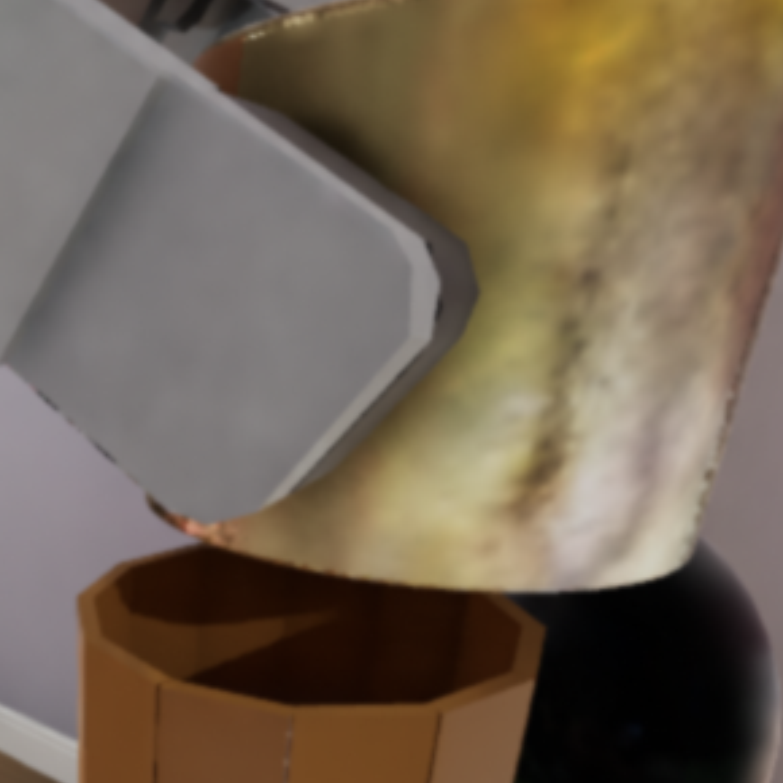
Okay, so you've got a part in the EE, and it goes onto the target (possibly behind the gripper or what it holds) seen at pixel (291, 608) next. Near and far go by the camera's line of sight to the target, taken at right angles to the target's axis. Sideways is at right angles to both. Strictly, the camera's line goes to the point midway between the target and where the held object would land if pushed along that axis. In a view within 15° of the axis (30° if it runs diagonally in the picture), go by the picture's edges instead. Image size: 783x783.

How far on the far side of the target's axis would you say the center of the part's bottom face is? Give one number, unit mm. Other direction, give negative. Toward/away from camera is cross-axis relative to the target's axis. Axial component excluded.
10.9

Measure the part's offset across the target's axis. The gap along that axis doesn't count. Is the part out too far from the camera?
Yes

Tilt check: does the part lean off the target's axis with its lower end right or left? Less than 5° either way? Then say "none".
none

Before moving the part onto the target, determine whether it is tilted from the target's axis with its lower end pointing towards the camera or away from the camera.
towards

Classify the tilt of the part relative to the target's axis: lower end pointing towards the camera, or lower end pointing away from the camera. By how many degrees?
towards, 3°

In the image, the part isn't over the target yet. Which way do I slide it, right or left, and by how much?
Left, 6.3 mm
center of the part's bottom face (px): (387, 511)
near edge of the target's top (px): (269, 709)
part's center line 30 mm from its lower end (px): (462, 111)
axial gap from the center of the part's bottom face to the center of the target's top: 5.2 mm
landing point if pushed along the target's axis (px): (379, 568)
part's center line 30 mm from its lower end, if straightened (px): (440, 111)
